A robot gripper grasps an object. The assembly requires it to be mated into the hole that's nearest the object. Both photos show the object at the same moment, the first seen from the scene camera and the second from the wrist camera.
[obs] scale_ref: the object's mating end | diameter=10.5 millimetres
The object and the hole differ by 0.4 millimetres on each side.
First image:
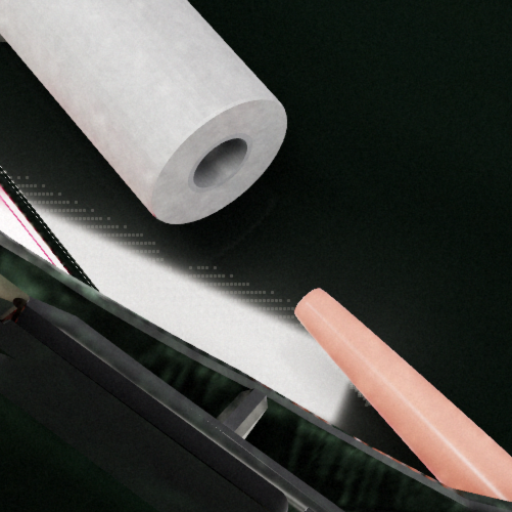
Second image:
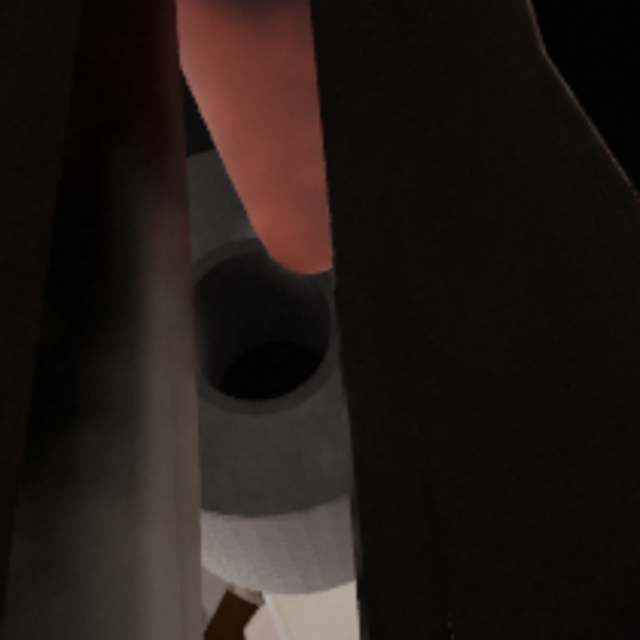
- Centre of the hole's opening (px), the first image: [220, 163]
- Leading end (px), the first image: [304, 297]
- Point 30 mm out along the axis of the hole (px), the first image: [327, 285]
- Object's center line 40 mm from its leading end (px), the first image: [470, 466]
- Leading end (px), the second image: [310, 233]
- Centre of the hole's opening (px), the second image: [256, 325]
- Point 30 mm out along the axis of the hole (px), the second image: [229, 235]
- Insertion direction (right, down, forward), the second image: [0.04, 0.34, 0.94]
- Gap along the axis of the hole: 27.7 mm
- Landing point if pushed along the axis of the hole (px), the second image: [325, 317]
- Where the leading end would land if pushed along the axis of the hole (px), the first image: [207, 185]
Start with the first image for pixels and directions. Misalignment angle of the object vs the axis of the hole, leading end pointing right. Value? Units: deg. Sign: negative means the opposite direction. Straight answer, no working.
-4
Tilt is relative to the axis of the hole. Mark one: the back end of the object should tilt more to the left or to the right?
left
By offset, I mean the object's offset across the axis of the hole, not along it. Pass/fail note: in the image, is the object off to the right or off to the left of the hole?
Off to the left
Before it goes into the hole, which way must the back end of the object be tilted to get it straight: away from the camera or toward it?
The back end must be tilted 4° toward the camera.
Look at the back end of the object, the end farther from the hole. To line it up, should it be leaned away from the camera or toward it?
Toward it
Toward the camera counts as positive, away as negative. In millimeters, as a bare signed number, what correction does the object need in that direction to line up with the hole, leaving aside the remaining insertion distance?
3.0
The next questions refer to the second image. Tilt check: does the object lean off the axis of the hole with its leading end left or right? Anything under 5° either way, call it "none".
none
